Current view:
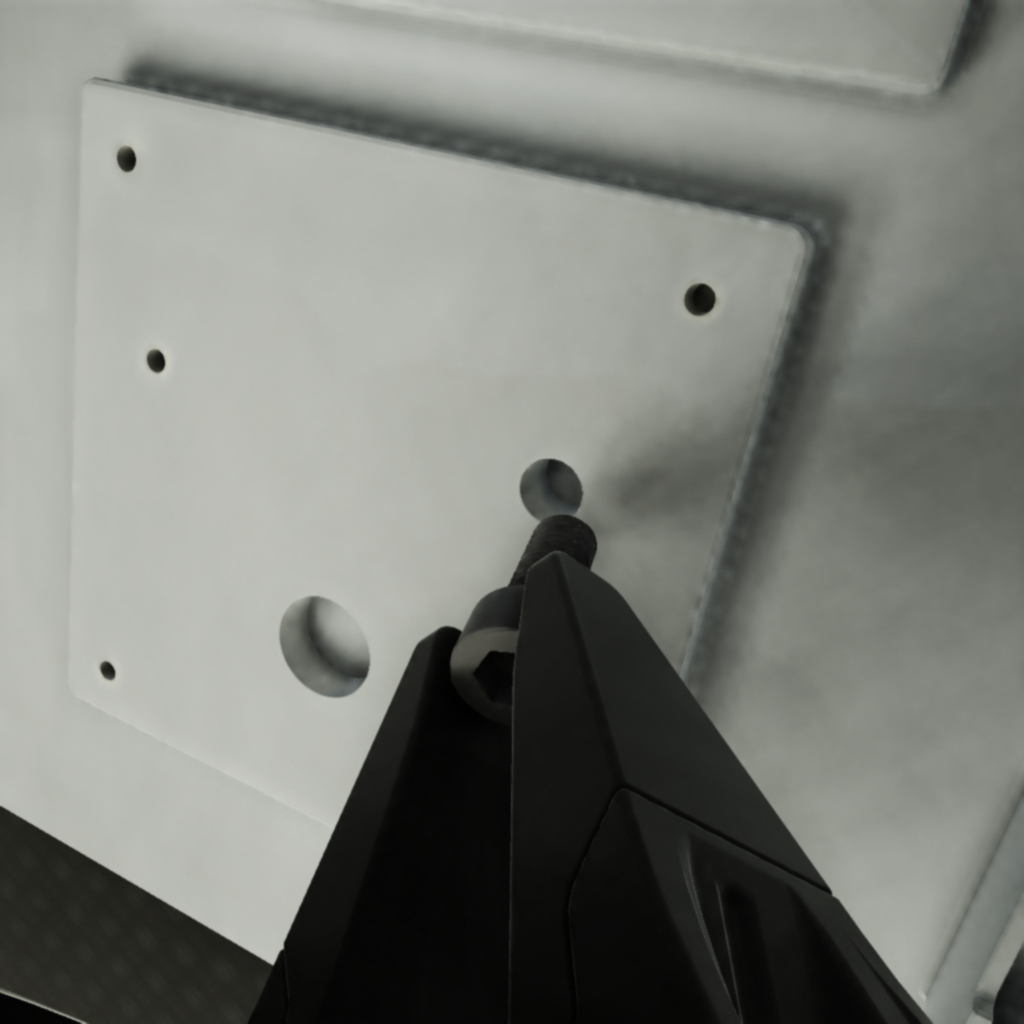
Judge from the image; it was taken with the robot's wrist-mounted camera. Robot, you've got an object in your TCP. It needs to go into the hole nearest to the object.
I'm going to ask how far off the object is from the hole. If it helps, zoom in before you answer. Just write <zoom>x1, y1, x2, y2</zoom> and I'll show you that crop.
<zoom>450, 400, 700, 650</zoom>
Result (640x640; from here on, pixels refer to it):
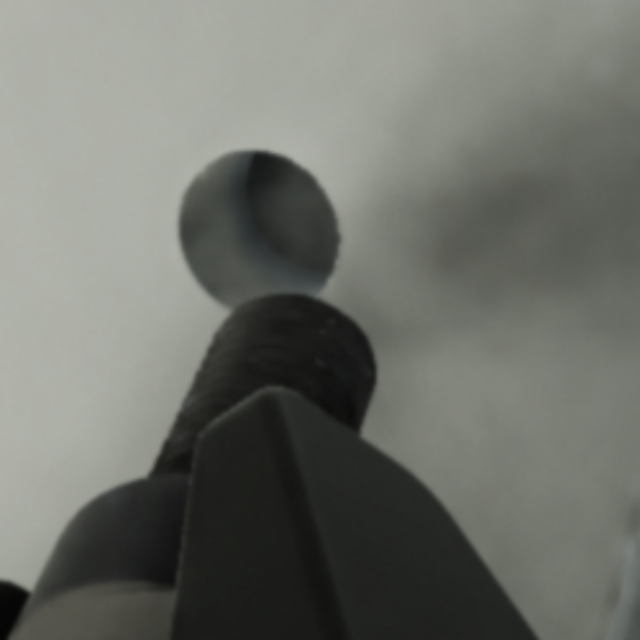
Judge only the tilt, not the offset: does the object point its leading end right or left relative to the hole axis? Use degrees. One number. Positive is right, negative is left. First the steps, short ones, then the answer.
Leading end at (294, 361)
10 mm back along its center line: (251, 470)
If it were straight, that would be at (215, 423)
The difference has a component of 32.9 px right
At about 20.36 px/mm, that's 32.9 / 20.36 = 1.6 mm
Its tail end leans asin(1.6 / 10) = 9° that way, so its leading end points left
Answer: -9
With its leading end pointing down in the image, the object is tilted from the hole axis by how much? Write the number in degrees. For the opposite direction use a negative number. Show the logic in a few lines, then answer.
Leading end at (294, 361)
10 mm back along its center line: (251, 470)
If it were straight, that would be at (215, 423)
The difference has a component of 44.8 px down in the image
At about 20.5 px/mm, that's 44.8 / 20.5 = 2.2 mm
Its tail end leans asin(2.2 / 10) = 13° that way, so its leading end points up in the image
Answer: -13
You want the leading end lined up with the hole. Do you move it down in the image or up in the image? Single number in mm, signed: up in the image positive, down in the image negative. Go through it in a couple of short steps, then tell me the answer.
Leading end at (294, 361), hole at (257, 234)
Gap along the axis ≈ 7.3 mm
Pushed straight in, it lands at (344, 322)
Its miss has a component of 77.2 px down in the image
Scale that way ≈ 18.35 px/mm
Offset = 77.2 / 18.35 = 4.2 mm
Answer: 4.2
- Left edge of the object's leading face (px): (212, 358)
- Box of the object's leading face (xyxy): [213, 288, 377, 432]
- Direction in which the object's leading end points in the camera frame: [0.25, -0.47, 0.84]
